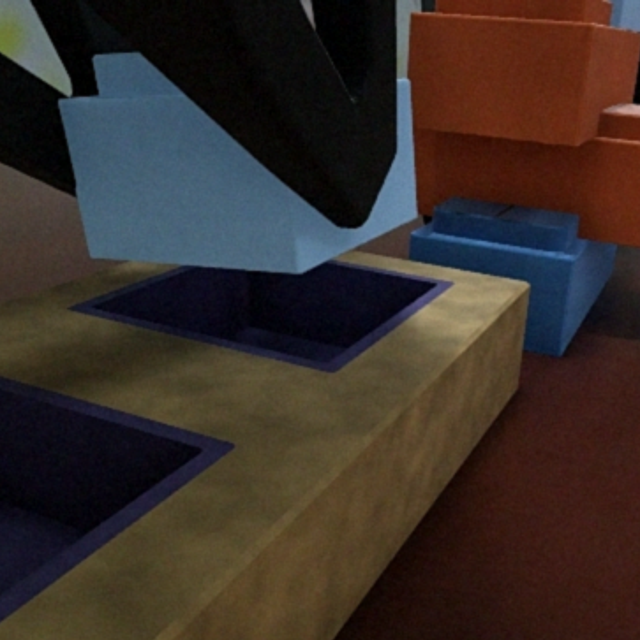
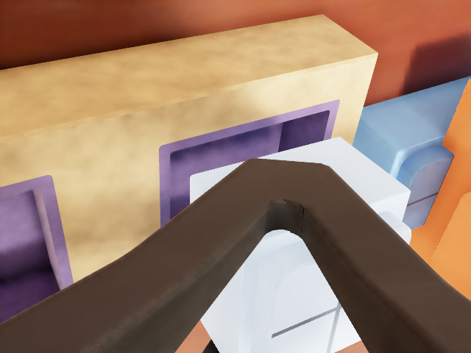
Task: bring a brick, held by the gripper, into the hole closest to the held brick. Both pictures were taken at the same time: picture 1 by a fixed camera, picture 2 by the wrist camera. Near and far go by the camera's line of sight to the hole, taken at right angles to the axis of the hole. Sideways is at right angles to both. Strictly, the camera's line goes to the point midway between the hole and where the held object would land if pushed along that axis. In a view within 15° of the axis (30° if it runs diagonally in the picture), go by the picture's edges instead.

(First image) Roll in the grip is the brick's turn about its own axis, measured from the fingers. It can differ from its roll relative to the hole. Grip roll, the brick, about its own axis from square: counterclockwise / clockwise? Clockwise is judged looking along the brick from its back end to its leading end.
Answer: Clockwise

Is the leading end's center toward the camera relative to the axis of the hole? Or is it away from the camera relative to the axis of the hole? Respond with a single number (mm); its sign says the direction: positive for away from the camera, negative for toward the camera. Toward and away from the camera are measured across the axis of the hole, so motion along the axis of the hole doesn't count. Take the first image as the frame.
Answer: -0.5

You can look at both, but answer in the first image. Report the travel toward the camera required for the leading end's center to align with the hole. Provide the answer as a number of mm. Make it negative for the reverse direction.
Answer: -0.5

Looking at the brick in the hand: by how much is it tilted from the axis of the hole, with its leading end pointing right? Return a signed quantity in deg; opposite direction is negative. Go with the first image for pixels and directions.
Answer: +6

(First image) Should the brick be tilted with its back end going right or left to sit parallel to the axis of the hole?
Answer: Right

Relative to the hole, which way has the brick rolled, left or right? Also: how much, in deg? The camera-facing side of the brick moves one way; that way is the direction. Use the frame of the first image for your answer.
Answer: Left, 1 deg

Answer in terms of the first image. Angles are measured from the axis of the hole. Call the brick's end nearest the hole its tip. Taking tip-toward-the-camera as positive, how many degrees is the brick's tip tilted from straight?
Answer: 3 degrees

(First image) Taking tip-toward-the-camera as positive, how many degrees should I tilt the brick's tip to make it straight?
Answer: -3 degrees
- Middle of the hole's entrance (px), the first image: x=279, y=294
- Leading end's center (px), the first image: x=265, y=236
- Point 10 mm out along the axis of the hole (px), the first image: x=278, y=225
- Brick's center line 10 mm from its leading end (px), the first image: x=255, y=161
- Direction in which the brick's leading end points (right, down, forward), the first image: [0.04, 0.93, 0.37]
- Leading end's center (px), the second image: x=263, y=222
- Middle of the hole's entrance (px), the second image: x=247, y=197
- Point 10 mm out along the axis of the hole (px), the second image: x=272, y=229
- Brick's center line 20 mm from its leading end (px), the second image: x=324, y=291
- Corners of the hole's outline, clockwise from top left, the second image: x=169, y=152, x=330, y=109, x=302, y=228, x=170, y=278
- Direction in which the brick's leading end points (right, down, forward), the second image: [-0.47, -0.52, 0.71]
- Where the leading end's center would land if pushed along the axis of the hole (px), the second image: x=241, y=194
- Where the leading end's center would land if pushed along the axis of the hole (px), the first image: x=266, y=295
